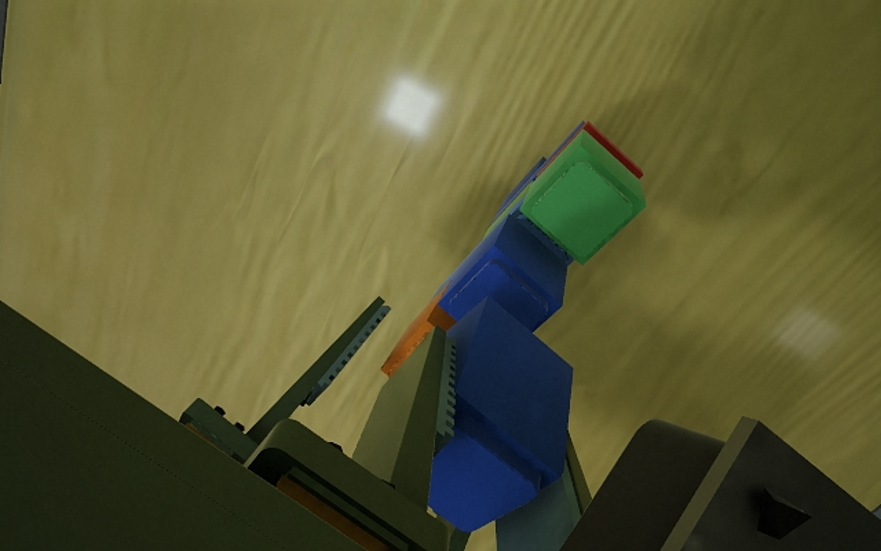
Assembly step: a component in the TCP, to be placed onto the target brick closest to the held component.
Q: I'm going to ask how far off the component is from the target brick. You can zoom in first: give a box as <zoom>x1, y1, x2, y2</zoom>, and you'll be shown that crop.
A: <zoom>360, 190, 690, 520</zoom>
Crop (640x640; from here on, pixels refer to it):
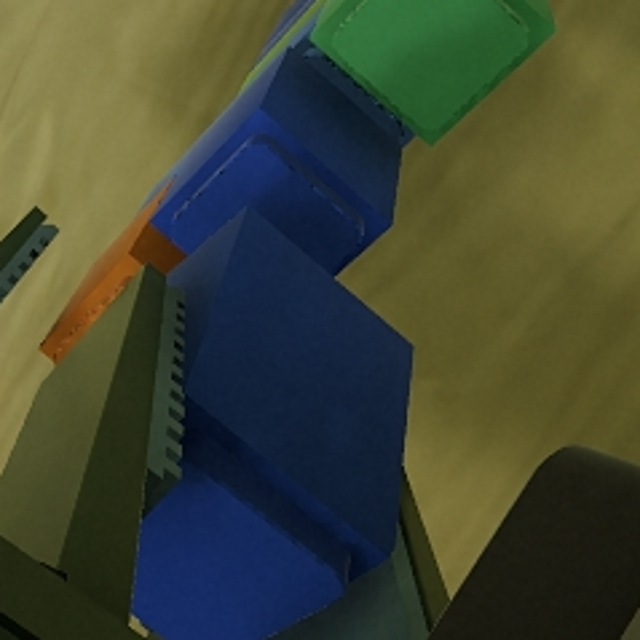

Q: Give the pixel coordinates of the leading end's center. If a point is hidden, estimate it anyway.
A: (257, 333)

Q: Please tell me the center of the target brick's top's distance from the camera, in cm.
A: 20.3 cm

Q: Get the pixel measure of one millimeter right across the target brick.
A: 5.6

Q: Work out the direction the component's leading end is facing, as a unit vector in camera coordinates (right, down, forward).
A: [0.25, -0.51, 0.83]

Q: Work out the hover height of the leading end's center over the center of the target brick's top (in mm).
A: 37.8 mm

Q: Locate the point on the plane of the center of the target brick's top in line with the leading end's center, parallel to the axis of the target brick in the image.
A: (292, 224)

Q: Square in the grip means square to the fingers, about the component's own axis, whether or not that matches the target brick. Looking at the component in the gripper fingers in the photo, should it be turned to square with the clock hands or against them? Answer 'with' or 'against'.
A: against

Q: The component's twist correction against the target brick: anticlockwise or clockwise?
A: The twist correction is anticlockwise.

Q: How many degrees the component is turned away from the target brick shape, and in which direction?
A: 1.7° clockwise

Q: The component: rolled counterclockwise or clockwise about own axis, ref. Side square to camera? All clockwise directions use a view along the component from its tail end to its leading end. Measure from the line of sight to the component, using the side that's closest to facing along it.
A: Clockwise

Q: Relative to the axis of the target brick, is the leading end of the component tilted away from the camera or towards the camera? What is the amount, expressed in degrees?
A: Towards, 8.2°

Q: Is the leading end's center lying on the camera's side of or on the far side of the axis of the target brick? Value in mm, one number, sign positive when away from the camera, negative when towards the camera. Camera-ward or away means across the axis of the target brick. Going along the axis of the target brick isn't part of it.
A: -3.8

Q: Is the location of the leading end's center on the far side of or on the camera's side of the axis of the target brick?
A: Camera's side
